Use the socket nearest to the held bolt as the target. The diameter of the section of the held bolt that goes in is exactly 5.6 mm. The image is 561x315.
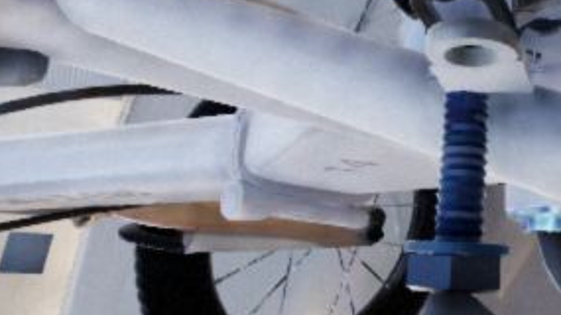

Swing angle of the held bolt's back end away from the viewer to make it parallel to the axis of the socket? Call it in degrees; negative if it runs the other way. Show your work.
If it were straight, the held bolt would be seen about 71° from end-on
It's seen about 75° from end-on
Its back end leans 75 - 71 = 4° away from the viewer, so its leading end points toward the viewer
Answer: -4
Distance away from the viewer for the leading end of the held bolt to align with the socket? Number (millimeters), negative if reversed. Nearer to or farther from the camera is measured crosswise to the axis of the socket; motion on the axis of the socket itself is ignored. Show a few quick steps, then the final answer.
Leading end at (467, 96), socket at (471, 56)
Gap along the axis ≈ 6.3 mm
Pushed straight in, it lands at (469, 49)
Its miss has a component of 7.1 px toward the viewer
Scale that way ≈ 3.11 px/mm
Offset = 7.1 / 3.11 = 2.3 mm
Answer: 2.3
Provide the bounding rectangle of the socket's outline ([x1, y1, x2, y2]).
[444, 45, 499, 67]
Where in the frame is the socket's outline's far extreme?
(471, 67)
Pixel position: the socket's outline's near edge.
(472, 45)
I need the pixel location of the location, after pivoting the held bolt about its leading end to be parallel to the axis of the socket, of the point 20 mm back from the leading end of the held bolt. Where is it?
(459, 270)
